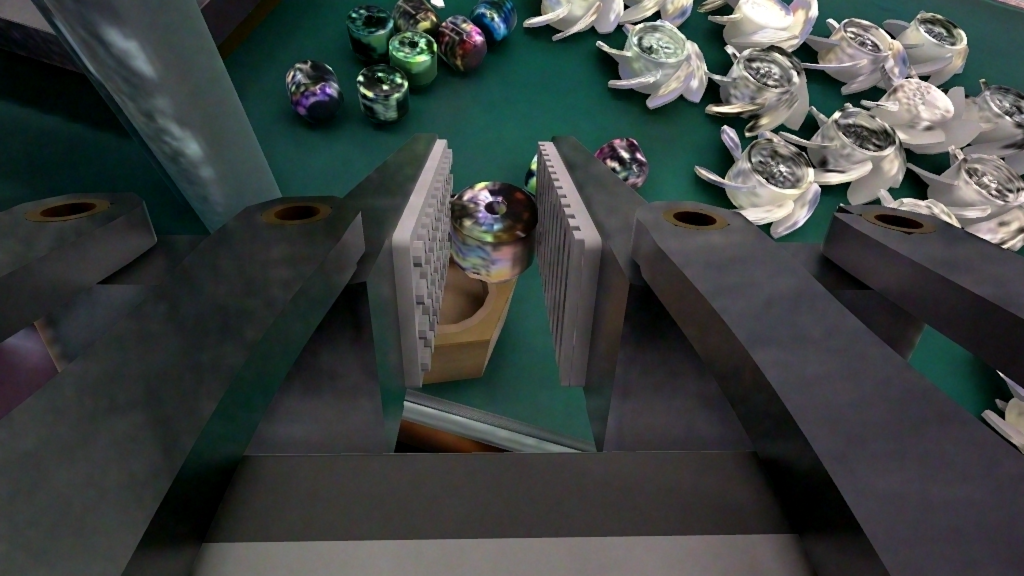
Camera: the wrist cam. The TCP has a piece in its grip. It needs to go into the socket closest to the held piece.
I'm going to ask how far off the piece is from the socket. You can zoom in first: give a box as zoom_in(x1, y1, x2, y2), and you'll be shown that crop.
zoom_in(350, 140, 640, 430)
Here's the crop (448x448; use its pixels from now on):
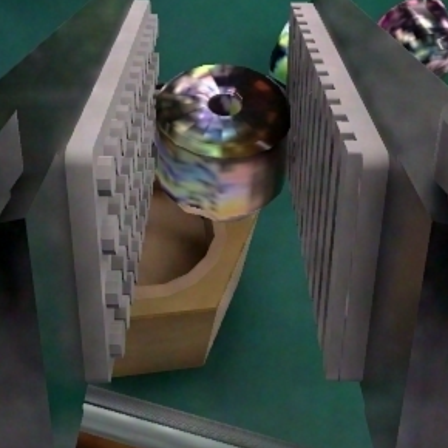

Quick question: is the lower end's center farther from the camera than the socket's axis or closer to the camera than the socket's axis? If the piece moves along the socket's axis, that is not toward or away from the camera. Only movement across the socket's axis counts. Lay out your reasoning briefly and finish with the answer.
Lower end at (220,190), socket at (143,219)
Gap along the axis ≈ 20.3 mm
Pushed straight in, it lands at (209,250)
Its miss has a component of 23.7 px closer to the camera
Scale that way ≈ 5.13 px/mm
Offset = 23.7 / 5.13 = 4.6 mm
Answer: closer

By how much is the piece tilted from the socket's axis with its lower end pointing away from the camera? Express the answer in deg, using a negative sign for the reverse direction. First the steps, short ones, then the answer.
If it were straight, the piece would be seen about 31° from end-on
It's seen about 43° from end-on
Its tail end leans 43 - 31 = 12° farther from the camera, so its lower end points closer to the camera
Answer: -12

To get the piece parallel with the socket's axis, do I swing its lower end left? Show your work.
Lower end at (220,190)
10 mm back along its center line: (222,141)
If it were straight, that would be at (227,153)
The difference has a component of 5.3 px left
At about 7.22 px/mm, that's 5.3 / 7.22 = 0.7 mm
Its tail end leans asin(0.7 / 10) = 4° that way, so its lower end points right
Answer: yes

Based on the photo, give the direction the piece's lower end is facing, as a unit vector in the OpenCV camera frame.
[-0.06, 0.65, 0.76]

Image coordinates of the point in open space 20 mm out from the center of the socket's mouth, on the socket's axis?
(144,156)
